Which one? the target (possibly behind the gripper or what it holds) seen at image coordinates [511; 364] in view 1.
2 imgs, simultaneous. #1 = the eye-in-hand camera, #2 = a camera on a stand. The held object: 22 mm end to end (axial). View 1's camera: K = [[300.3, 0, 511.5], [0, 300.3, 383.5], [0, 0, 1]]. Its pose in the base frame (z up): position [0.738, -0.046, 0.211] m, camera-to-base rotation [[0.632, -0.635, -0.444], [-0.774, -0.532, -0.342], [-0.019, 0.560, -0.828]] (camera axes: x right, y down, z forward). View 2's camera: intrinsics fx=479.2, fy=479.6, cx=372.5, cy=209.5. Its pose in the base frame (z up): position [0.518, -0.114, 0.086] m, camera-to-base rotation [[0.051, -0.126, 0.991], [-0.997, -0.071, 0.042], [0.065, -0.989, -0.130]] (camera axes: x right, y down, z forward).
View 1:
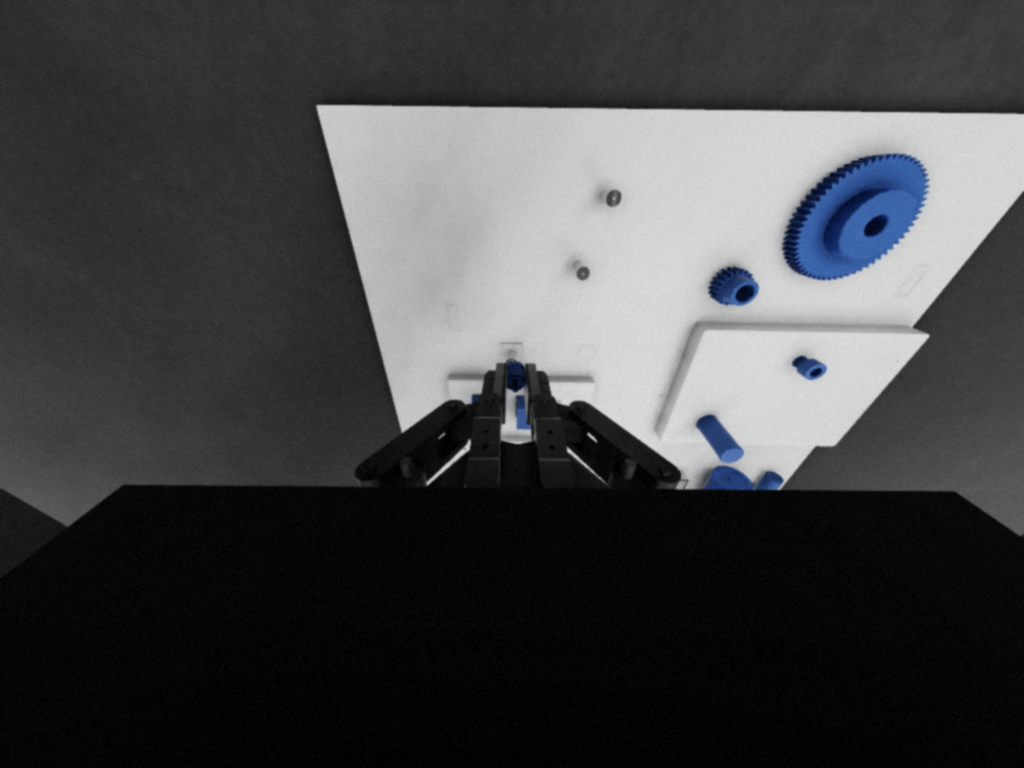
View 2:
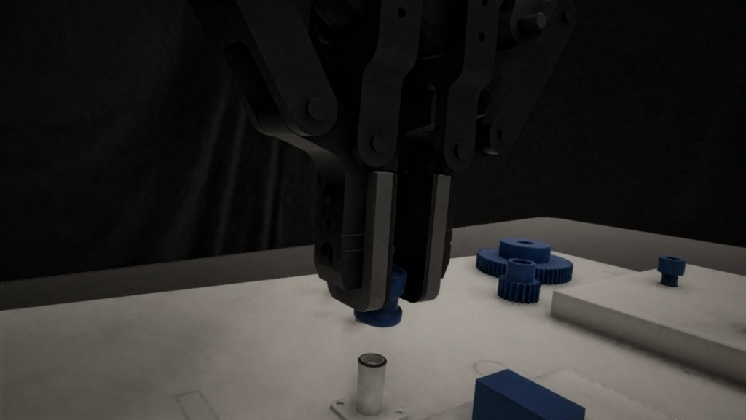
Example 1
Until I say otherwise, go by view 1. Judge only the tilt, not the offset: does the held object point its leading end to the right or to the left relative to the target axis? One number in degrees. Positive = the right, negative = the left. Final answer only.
-1
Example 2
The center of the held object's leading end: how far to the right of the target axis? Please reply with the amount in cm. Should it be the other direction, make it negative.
0.28
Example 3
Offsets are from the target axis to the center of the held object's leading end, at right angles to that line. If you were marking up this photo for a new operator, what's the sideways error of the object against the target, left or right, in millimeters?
Right, 2.8 mm
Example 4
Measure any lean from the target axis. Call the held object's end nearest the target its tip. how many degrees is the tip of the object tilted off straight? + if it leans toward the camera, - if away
+6°
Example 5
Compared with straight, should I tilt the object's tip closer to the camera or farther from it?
Farther from the camera.
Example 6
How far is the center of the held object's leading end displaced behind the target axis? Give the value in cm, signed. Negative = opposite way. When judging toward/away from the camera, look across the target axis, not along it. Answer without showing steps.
-0.28
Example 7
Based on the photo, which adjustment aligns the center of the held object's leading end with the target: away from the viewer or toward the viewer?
Away
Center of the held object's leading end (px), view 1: (515, 369)
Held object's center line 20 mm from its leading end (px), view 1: (515, 388)
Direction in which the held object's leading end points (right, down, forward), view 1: [0.00, -0.64, 0.77]
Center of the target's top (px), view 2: (372, 358)
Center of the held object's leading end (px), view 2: (377, 317)
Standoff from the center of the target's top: 1.13 cm
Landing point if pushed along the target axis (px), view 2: (374, 353)
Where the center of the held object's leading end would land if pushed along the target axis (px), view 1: (515, 361)
